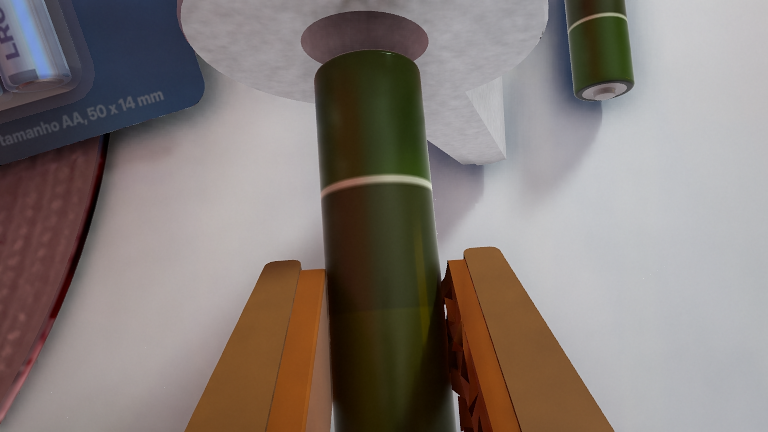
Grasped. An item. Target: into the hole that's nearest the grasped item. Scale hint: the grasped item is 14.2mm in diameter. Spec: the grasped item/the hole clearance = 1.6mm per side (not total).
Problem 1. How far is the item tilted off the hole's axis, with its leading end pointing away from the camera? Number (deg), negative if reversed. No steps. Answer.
+3
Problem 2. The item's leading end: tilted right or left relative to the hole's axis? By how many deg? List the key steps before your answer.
Leading end at (366, 64)
30 mm back along its center line: (384, 287)
If it were straight, that would be at (368, 289)
The difference has a component of 15.7 px right
At about 8.05 px/mm, that's 15.7 / 8.05 = 2.0 mm
Its tail end leans asin(2.0 / 30) = 4° that way, so its leading end points left
Final answer: 4° left
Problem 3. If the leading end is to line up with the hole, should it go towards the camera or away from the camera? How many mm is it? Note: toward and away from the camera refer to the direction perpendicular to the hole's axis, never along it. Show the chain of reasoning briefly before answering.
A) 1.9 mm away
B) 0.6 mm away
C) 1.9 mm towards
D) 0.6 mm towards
Leading end at (366, 64), hole at (364, 44)
Gap along the axis ≈ 3.2 mm
Pushed straight in, it lands at (365, 42)
Its miss has a component of 2.2 px towards the camera
Scale that way ≈ 3.5 px/mm
Offset = 2.2 / 3.5 = 0.6 mm
Final answer: B
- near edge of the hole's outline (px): (364, 10)
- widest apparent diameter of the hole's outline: 128 px
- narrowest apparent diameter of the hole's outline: 61 px
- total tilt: 5°
